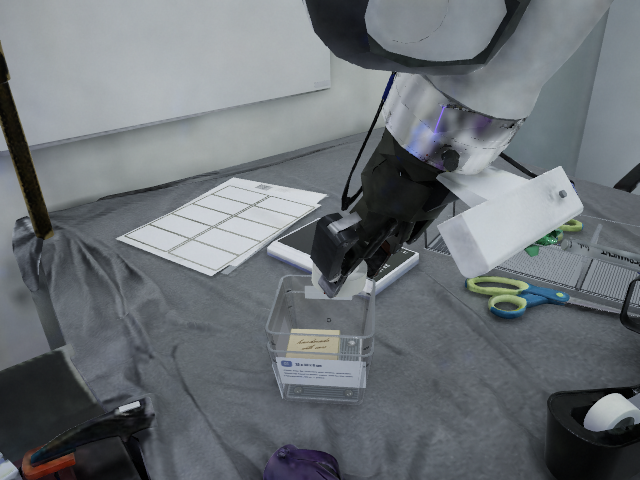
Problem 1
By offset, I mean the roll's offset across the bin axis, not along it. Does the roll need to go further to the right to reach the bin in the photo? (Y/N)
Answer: N

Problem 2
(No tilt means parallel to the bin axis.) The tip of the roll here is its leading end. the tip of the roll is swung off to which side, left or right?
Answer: left

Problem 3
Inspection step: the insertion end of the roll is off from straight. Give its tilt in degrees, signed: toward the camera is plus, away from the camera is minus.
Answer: -3°

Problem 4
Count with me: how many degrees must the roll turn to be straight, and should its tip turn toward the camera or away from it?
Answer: 3 degrees, toward the camera.

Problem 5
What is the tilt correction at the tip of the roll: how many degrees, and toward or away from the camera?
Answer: 3° toward the camera

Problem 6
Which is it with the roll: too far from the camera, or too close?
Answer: Too far from the camera, 14.6 mm.

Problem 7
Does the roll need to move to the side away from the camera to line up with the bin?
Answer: No

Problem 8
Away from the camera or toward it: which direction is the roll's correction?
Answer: Toward the camera.
